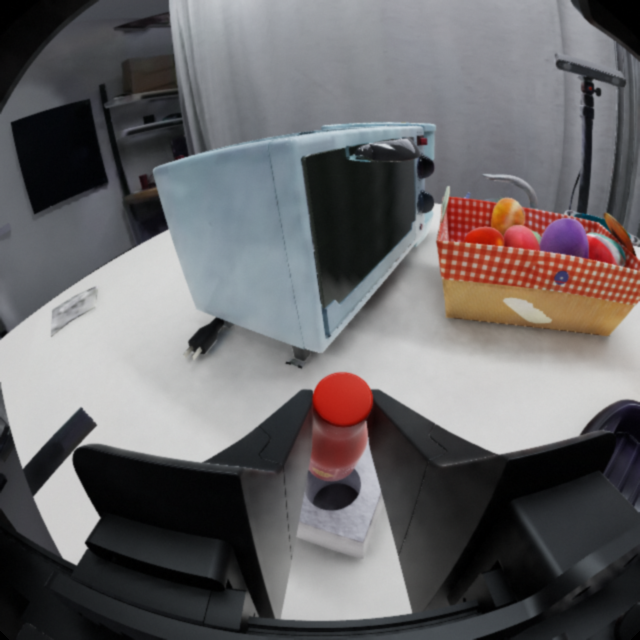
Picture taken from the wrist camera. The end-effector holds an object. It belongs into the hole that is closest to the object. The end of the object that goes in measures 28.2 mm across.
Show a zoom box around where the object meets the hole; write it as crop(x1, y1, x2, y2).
crop(210, 300, 490, 580)
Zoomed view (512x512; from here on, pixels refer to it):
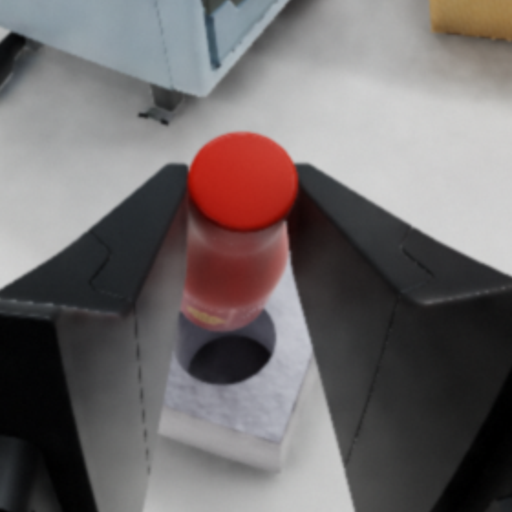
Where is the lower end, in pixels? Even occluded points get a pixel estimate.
x=221, y=288
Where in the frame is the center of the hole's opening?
x=223, y=337
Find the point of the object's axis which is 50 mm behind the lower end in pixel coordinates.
x=232, y=238
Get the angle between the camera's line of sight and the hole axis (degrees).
24°
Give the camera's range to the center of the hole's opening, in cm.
17.0 cm
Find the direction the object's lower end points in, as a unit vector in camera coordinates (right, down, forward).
[-0.01, 0.62, 0.78]
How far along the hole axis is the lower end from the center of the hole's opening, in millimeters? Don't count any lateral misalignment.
4.6 mm
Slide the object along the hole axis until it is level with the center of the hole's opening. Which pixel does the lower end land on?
x=222, y=295
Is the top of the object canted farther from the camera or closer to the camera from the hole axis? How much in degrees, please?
closer, 17°
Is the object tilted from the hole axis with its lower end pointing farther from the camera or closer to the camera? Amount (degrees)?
farther, 17°
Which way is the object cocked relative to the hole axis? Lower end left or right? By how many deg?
left, 5°
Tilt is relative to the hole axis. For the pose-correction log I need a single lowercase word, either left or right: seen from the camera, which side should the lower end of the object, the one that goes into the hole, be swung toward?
right
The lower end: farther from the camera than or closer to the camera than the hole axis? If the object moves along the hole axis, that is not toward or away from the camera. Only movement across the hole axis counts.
farther
